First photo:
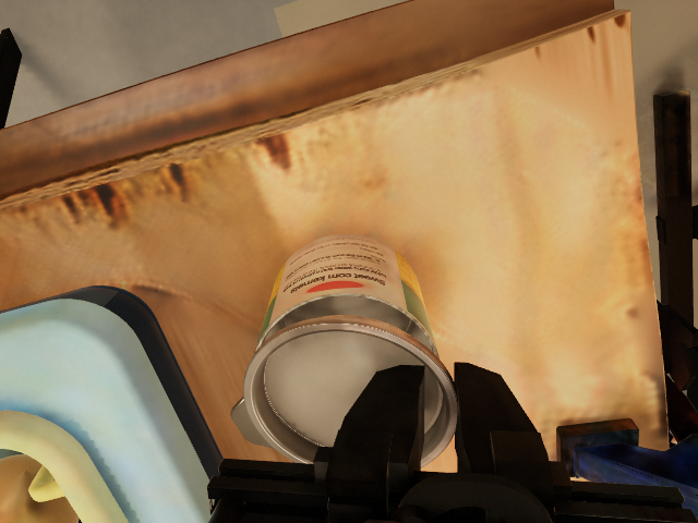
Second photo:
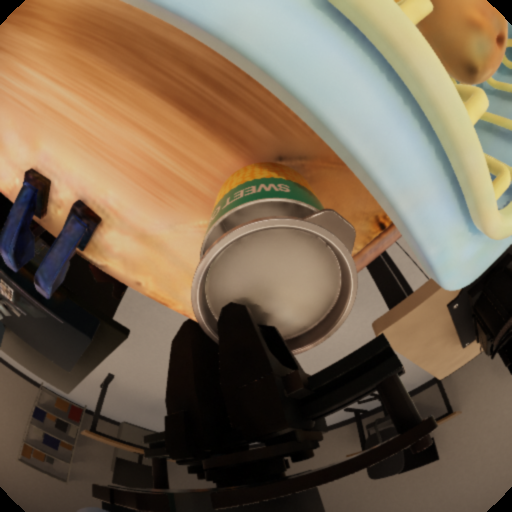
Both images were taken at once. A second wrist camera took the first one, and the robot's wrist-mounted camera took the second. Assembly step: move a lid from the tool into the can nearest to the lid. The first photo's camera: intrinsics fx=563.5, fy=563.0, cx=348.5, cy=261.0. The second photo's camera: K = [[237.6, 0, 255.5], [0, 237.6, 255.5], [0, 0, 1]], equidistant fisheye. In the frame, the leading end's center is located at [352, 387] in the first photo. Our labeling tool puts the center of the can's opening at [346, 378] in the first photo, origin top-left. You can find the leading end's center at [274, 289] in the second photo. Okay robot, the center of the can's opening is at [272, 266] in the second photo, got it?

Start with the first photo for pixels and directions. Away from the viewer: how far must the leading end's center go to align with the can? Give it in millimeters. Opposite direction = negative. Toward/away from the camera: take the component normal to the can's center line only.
+3.1
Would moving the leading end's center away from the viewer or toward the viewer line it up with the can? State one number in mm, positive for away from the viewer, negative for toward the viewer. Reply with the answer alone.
+3.1
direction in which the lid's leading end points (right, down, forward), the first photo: [0.14, -0.51, 0.85]
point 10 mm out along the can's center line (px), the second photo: [274, 283]
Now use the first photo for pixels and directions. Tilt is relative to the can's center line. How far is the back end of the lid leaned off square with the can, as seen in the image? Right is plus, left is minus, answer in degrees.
-8°
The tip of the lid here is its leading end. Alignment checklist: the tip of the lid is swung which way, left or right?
right
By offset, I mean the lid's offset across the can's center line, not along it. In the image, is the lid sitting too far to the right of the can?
Yes
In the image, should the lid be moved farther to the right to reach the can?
No
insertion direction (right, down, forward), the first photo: [0.00, -0.38, 0.93]
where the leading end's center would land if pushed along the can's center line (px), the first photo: [352, 369]
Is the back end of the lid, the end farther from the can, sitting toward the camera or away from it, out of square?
Away from it
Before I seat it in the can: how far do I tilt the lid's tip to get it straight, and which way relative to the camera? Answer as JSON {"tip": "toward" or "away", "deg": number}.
{"tip": "away", "deg": 9}
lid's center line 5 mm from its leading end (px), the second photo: [276, 296]
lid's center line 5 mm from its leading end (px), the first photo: [350, 399]
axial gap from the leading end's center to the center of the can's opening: 9.7 mm
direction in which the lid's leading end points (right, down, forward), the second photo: [-0.06, -0.42, 0.91]
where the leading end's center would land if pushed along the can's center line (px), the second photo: [272, 273]
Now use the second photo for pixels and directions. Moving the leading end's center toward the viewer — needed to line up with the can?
yes
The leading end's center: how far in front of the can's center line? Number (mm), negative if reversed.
-3.7
